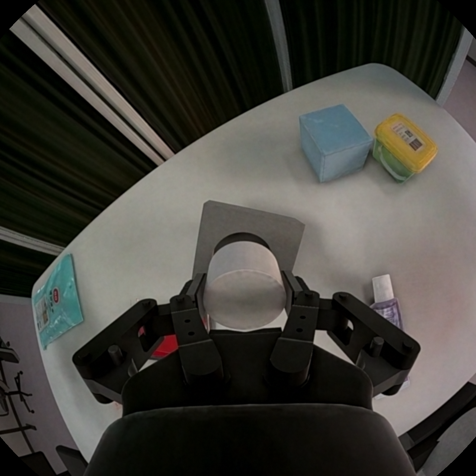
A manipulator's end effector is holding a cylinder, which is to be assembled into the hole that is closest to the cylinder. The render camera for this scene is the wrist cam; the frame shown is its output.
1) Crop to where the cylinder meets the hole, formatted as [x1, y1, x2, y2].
[170, 180, 300, 310]
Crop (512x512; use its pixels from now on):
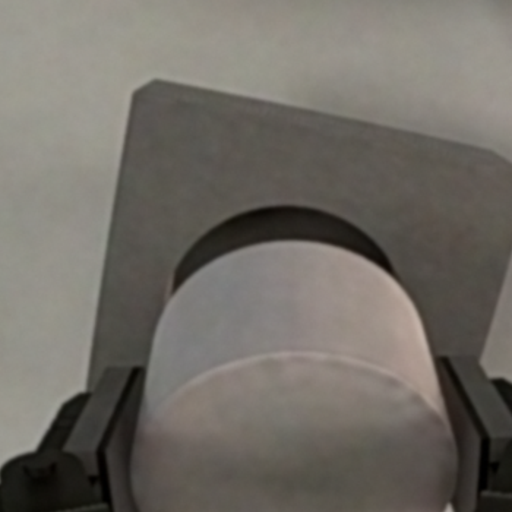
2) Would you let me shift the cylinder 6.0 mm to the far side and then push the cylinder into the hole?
Not yet. Tilt the cylinder's back end 12° to the near side, pivoting on its leading end. Then make that move, and slide it straight in.
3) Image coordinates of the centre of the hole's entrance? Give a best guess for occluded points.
(284, 325)
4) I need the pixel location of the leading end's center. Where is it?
(289, 358)
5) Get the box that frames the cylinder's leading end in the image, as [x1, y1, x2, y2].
[153, 238, 423, 459]
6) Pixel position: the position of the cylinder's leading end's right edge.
(423, 350)
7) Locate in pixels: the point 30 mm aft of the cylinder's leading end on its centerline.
(293, 460)
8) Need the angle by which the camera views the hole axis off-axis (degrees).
21°
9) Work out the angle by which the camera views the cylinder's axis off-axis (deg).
35°
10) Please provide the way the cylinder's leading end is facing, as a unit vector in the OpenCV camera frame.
[0.00, -0.45, 0.90]
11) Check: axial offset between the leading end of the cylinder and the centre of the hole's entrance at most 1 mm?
No
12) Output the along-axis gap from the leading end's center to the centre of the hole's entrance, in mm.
34.3 mm
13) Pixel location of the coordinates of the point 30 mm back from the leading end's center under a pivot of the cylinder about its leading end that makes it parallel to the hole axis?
(293, 430)
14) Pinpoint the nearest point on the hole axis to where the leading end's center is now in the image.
(288, 386)
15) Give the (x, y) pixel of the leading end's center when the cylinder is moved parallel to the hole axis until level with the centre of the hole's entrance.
(285, 301)
